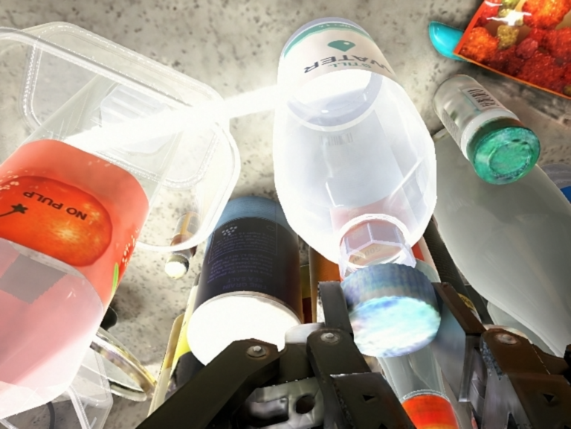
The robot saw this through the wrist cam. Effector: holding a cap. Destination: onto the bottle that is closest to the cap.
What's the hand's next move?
Swing the cap's rear end 2.8 deg to the right and 7.0 deg toward the viewer, pivoting on its leading end. Then guide it straight on.
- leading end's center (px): (383, 295)
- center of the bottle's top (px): (377, 269)
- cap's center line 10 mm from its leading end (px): (387, 319)
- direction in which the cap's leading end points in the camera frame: [0.01, -0.65, 0.76]
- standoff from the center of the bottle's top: 13.8 mm
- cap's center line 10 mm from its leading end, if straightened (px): (388, 316)
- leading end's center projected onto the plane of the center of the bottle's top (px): (377, 269)
